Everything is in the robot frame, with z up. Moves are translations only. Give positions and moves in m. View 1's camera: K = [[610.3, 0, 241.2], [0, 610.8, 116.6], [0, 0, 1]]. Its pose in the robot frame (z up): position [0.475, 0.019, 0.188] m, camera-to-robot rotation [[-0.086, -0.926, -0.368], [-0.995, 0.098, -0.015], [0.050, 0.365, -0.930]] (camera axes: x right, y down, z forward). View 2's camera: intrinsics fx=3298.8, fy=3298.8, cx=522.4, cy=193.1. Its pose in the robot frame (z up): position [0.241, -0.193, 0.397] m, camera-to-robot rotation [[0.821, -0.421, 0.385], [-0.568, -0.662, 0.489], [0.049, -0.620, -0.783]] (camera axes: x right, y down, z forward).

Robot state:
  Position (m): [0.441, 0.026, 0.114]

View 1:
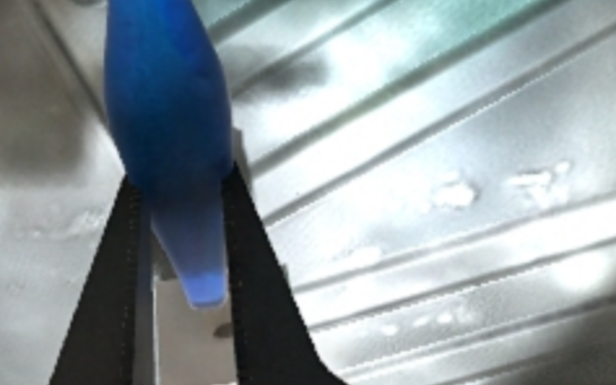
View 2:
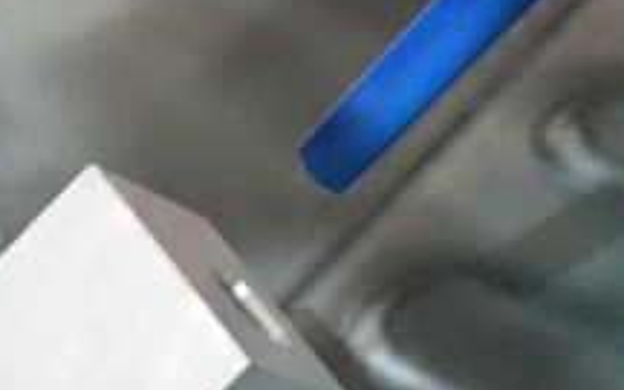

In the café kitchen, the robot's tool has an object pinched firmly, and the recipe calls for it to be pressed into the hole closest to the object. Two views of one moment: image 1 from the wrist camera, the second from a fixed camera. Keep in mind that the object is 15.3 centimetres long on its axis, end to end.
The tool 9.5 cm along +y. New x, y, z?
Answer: [0.441, 0.121, 0.114]
